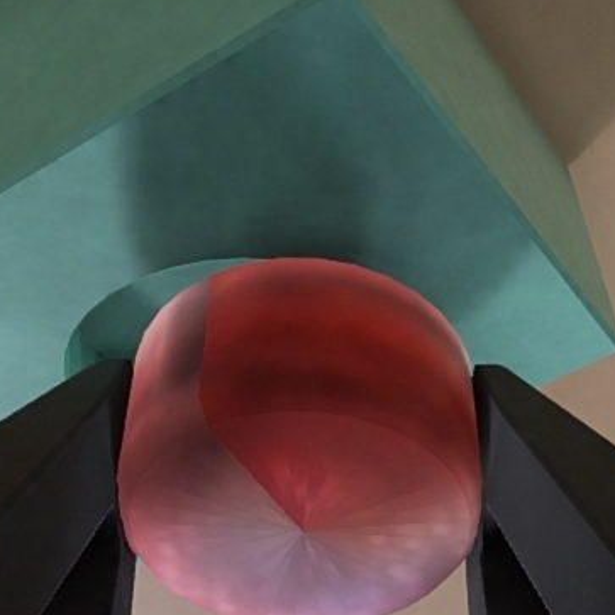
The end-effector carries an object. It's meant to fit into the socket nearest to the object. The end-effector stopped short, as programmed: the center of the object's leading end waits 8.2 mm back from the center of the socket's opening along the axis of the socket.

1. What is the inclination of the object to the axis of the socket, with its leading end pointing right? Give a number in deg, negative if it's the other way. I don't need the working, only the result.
+6

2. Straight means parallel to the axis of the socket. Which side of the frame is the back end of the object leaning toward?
Left

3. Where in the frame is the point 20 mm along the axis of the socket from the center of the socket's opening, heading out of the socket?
[254, 540]

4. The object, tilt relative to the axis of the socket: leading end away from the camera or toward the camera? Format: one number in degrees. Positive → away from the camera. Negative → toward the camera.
+11

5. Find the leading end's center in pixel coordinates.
[306, 393]

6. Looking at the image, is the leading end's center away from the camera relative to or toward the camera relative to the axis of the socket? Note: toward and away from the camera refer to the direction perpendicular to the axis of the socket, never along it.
toward

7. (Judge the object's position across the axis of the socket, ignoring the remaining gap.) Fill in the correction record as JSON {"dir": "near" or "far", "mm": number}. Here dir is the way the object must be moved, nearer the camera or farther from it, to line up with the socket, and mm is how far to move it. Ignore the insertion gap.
{"dir": "far", "mm": 6.1}

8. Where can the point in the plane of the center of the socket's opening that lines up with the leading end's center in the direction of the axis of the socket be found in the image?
[296, 326]

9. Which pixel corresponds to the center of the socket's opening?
[236, 369]

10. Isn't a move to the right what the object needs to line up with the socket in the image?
No

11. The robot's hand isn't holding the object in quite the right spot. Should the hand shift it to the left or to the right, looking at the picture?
It should shift it to the left.

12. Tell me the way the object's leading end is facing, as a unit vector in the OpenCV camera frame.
[-0.07, -0.73, 0.68]

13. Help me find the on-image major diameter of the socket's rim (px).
333

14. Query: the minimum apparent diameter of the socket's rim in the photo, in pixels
199
